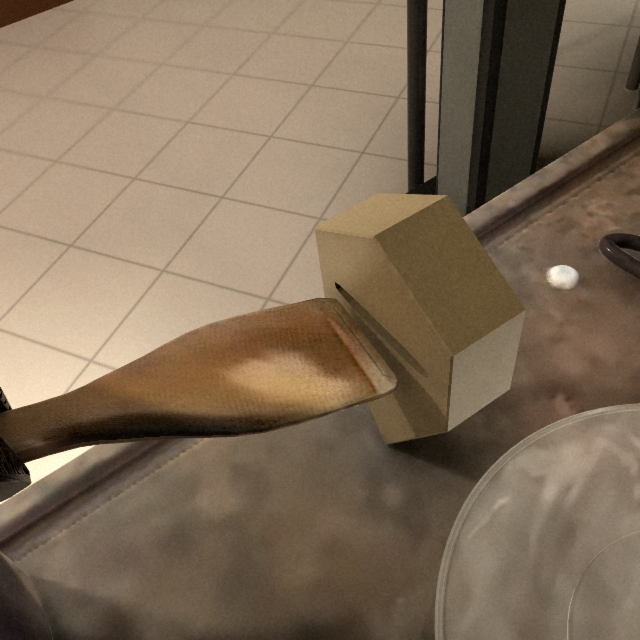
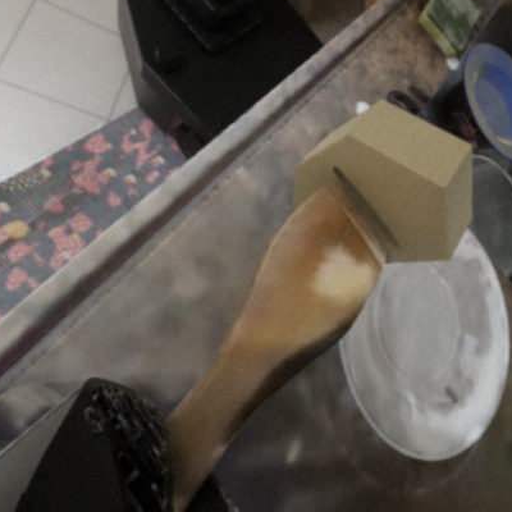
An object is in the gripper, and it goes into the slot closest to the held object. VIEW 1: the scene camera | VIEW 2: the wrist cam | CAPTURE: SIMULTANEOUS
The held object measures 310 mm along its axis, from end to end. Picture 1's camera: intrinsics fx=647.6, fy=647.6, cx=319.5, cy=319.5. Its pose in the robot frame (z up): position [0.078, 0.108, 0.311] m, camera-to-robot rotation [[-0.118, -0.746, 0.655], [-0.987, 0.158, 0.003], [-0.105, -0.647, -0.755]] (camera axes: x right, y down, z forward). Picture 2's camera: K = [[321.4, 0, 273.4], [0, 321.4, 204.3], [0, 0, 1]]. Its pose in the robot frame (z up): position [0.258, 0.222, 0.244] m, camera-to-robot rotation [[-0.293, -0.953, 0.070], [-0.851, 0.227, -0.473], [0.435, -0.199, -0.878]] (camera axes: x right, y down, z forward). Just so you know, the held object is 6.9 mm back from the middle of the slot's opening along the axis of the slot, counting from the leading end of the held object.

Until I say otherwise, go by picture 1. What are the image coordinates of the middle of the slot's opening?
[378, 327]
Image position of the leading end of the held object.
[365, 338]
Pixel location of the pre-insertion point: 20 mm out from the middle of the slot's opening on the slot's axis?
[339, 351]
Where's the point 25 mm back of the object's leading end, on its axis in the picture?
[313, 353]
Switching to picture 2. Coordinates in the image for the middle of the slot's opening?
[367, 209]
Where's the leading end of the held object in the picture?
[359, 217]
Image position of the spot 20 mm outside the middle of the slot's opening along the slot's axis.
[349, 231]
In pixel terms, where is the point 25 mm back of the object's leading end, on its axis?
[342, 241]
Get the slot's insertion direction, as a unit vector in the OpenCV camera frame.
[0.63, -0.63, 0.45]
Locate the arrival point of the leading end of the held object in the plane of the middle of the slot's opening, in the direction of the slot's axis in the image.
[365, 210]
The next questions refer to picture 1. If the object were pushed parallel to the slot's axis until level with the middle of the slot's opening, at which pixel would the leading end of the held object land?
[379, 330]
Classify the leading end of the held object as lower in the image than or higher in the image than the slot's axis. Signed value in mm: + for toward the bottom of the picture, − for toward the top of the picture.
1.4
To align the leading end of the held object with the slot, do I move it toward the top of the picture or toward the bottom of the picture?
Up
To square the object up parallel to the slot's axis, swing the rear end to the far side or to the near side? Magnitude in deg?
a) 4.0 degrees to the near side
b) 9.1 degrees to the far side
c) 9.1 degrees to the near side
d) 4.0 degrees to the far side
b
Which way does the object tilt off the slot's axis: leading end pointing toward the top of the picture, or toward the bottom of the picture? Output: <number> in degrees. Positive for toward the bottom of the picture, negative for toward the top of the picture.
13.5
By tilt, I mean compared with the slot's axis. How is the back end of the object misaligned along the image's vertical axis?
Tilted up
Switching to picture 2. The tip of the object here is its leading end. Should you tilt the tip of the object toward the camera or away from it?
toward
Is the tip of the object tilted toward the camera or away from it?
away
